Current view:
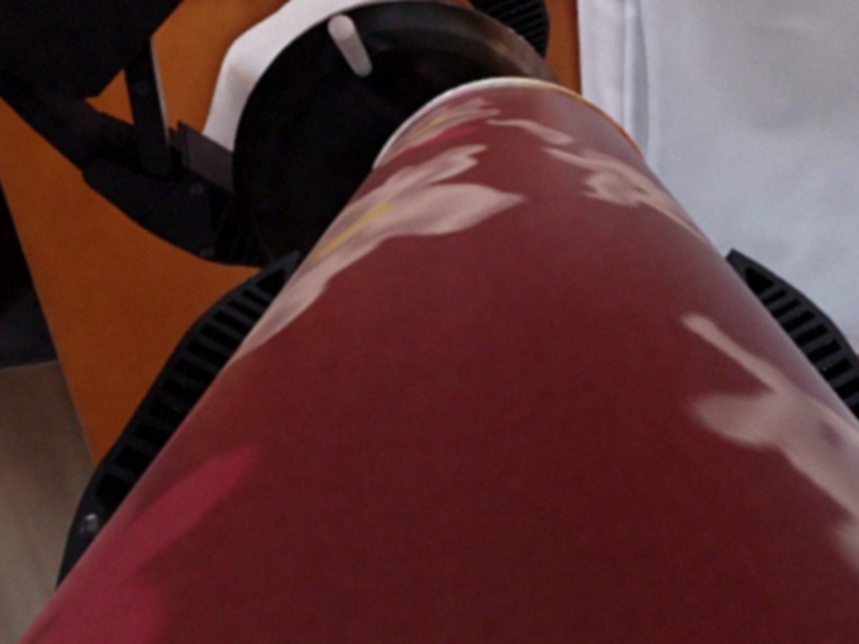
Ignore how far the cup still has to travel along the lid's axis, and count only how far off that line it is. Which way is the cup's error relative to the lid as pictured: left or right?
Right

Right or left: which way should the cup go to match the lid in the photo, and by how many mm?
Left, 21.3 mm

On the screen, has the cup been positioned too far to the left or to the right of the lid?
It has been positioned too far to the right.

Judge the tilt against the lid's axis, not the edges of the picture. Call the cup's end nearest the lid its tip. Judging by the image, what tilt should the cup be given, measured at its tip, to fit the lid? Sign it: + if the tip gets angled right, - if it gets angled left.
-7.3°

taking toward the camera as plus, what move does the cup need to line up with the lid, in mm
+4.5 mm
